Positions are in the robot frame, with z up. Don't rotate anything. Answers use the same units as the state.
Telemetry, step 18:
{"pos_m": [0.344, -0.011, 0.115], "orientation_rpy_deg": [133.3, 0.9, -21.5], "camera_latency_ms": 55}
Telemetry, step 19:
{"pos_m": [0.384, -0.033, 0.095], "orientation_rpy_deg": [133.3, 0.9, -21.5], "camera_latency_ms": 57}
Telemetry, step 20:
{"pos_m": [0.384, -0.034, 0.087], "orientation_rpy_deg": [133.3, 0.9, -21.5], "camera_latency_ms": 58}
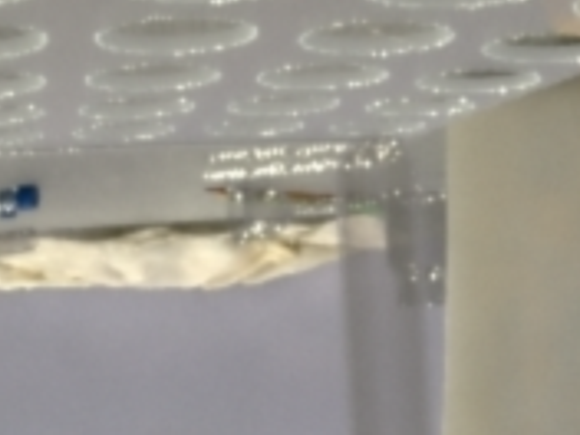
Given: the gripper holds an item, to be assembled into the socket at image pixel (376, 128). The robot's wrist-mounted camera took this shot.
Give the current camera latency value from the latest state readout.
58 ms
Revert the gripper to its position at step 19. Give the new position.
[0.384, -0.033, 0.095]
